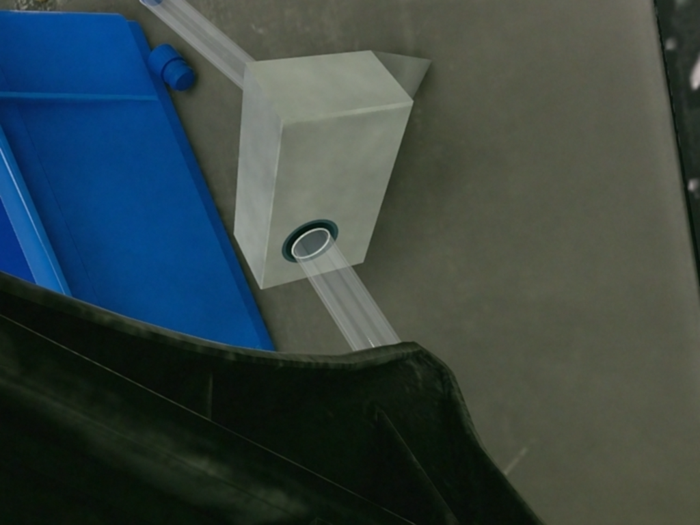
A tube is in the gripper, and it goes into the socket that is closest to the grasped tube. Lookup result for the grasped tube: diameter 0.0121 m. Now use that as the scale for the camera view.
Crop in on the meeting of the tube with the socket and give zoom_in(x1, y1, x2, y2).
zoom_in(210, 150, 430, 370)
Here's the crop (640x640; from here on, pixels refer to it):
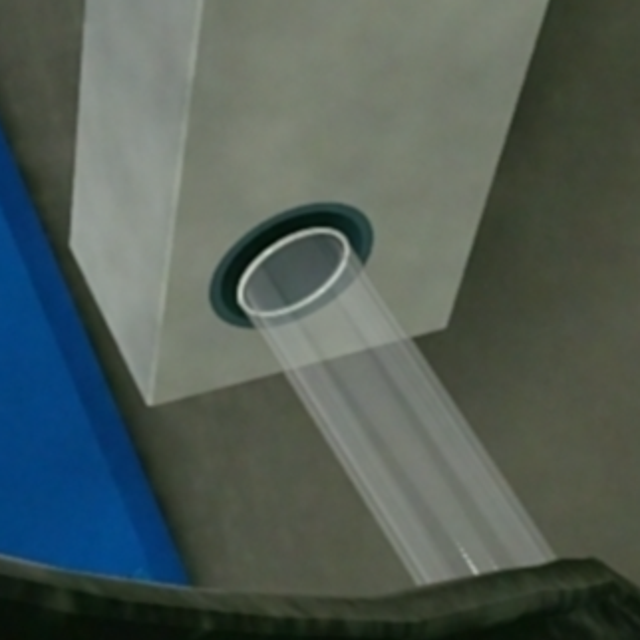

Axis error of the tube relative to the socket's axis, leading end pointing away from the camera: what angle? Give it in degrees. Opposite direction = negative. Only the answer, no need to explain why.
-3

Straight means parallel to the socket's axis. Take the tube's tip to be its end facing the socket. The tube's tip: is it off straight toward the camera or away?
Toward, by 3°.

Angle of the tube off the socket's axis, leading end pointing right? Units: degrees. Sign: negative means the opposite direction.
-2

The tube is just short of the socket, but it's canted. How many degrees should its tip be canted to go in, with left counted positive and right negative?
-2°
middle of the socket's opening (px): (292, 267)
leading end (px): (293, 271)
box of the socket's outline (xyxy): [220, 211, 362, 320]
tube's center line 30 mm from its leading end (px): (447, 511)
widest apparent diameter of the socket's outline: 155 px
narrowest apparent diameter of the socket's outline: 89 px
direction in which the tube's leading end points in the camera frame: [-0.49, -0.73, 0.47]
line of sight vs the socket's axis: 55 degrees

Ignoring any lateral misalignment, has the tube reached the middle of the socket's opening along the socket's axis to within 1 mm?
yes
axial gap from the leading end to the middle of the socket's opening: 0.8 mm
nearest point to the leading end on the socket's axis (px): (295, 273)
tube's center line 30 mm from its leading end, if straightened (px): (431, 511)
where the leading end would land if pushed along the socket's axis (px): (290, 265)
